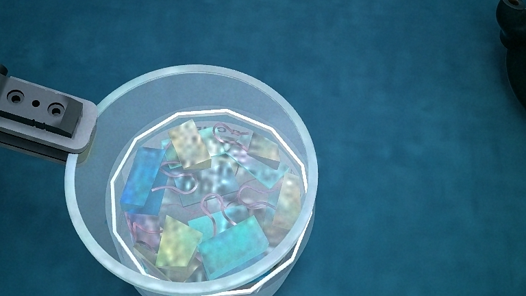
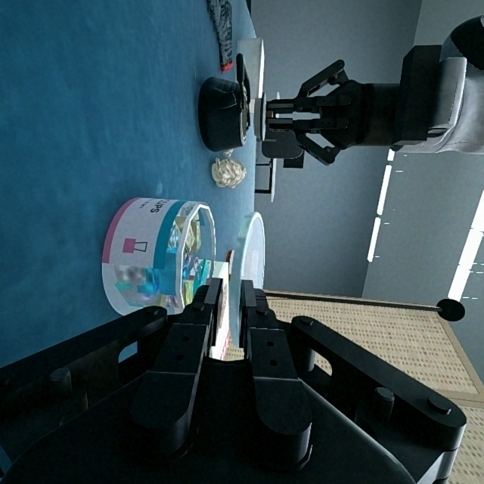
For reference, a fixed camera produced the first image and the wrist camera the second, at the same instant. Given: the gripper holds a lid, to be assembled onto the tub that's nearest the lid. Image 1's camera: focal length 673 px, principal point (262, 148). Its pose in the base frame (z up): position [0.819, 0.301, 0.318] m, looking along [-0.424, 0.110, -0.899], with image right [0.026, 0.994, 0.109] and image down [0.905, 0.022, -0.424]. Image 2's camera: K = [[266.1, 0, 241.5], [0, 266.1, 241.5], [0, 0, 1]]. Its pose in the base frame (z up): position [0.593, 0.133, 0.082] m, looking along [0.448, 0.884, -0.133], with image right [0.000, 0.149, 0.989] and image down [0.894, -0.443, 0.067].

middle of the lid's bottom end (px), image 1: (193, 174)
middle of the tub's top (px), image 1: (211, 198)
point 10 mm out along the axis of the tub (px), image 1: (212, 190)
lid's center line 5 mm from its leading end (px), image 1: (192, 169)
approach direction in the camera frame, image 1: [-0.11, 0.42, 0.90]
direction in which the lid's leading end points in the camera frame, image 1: [-0.03, 0.46, 0.89]
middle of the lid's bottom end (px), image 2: (247, 278)
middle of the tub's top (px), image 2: (201, 263)
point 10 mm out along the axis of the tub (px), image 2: (213, 264)
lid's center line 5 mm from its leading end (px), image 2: (253, 278)
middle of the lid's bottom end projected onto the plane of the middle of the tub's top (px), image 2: (198, 273)
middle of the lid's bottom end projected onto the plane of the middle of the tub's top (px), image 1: (191, 206)
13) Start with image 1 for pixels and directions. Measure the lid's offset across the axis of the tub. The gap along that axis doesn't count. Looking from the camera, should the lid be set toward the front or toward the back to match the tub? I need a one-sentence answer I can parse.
It should be set toward the back.
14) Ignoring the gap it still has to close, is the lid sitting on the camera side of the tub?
Yes
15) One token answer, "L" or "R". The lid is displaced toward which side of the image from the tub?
L
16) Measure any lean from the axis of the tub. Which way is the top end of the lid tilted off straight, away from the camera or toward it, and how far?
Away from the camera, 2.1 degrees
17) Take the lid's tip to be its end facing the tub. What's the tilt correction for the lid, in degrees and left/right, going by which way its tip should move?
4.7° left
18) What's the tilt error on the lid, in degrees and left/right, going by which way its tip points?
4.7° right
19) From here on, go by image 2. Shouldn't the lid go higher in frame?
Yes
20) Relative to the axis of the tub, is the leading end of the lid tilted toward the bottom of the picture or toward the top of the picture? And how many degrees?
0.5° up
